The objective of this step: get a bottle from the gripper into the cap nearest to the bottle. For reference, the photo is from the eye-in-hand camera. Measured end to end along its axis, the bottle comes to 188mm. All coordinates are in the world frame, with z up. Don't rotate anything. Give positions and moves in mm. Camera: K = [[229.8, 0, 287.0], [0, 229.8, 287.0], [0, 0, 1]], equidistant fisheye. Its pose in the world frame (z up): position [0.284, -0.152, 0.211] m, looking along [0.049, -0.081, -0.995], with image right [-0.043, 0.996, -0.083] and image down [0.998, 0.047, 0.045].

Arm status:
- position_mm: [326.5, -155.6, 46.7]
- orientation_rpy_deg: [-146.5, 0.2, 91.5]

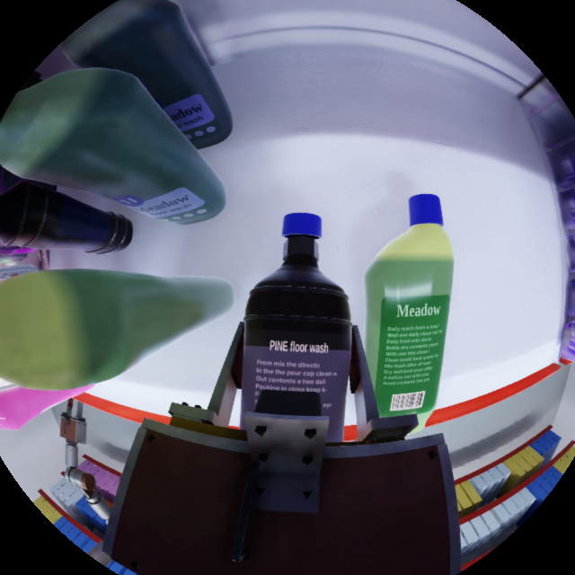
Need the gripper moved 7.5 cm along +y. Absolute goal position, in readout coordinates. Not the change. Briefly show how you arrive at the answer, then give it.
Now at [326.5, -155.6, 46.7]
Move by [0.0, 75.0, 0.0]
x: 326.5 + 0.0 = 326.5
y: -155.6 + 75.0 = -80.6
z: 46.7 + 0.0 = 46.7
Answer: [326.5, -80.6, 46.7]
